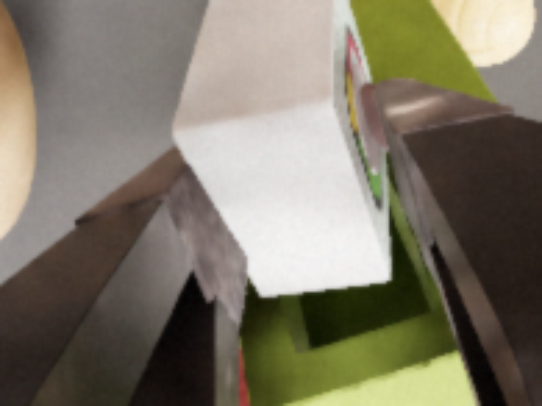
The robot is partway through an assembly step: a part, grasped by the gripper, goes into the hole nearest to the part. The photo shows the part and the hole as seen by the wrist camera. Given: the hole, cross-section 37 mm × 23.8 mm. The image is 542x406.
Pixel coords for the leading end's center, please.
(328, 208)

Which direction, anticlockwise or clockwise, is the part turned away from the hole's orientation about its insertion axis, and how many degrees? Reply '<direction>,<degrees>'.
clockwise,13.7

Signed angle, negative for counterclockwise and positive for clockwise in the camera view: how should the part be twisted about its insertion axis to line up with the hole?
-13.7°

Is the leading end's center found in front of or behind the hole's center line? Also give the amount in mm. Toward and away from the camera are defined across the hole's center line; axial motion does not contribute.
Behind, 5.4 mm

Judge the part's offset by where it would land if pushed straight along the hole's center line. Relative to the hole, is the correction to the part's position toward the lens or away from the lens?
Toward the lens

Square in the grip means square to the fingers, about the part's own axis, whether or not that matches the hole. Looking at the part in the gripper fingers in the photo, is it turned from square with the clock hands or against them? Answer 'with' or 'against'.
with

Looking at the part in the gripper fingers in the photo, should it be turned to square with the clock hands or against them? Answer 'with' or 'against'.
against

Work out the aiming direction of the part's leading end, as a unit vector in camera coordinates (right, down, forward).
[0.28, 0.68, 0.68]

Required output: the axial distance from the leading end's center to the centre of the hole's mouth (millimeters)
3.5 mm

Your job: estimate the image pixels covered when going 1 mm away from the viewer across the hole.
4.5

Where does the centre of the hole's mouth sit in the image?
(340, 244)

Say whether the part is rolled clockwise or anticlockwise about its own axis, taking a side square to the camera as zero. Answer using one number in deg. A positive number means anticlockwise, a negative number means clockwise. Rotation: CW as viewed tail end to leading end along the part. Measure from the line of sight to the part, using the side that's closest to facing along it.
-17.2

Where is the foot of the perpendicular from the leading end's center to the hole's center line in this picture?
(335, 231)

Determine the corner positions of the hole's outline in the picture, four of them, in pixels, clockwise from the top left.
(258, 192), (379, 152), (441, 308), (291, 355)
